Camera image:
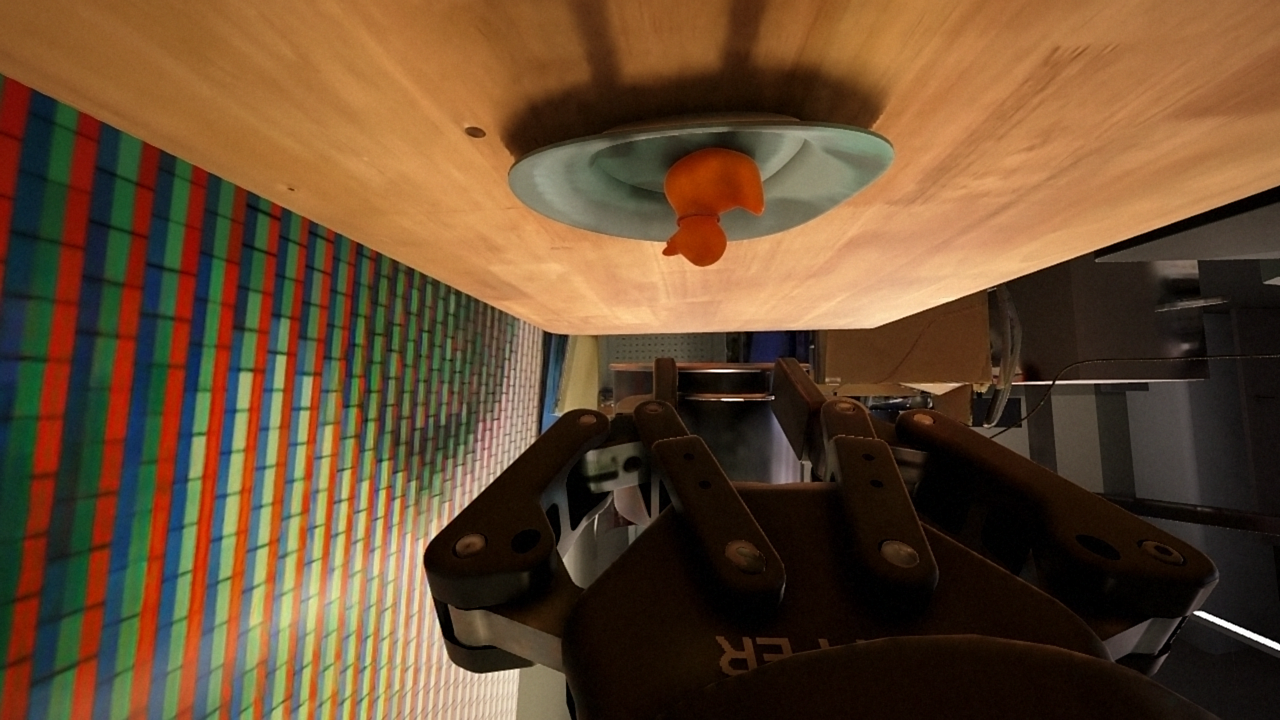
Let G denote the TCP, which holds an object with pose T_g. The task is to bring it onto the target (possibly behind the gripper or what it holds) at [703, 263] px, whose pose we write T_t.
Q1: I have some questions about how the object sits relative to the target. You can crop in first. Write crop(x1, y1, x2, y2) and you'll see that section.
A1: crop(580, 180, 890, 490)
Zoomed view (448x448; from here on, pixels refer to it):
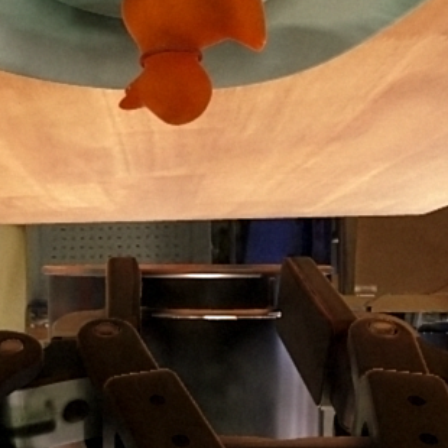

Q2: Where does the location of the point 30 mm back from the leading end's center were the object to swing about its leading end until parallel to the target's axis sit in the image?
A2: (184, 354)

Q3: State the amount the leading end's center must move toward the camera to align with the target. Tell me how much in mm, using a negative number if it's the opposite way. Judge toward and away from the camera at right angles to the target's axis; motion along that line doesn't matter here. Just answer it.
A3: 1.5

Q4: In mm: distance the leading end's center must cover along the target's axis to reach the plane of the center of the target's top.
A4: 49.6 mm

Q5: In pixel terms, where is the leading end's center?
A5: (182, 265)

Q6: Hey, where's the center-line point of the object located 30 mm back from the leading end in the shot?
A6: (182, 354)

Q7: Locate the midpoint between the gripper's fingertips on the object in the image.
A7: (205, 288)

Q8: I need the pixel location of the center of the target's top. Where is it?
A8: (178, 120)

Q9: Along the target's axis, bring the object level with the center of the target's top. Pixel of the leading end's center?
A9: (178, 121)

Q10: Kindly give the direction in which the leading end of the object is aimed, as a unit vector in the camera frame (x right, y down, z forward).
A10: [-0.01, -1.00, 0.00]

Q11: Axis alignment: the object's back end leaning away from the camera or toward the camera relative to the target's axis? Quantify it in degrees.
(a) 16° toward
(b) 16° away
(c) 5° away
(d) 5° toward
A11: c

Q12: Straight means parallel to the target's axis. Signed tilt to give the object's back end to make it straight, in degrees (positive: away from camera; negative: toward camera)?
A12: -5°
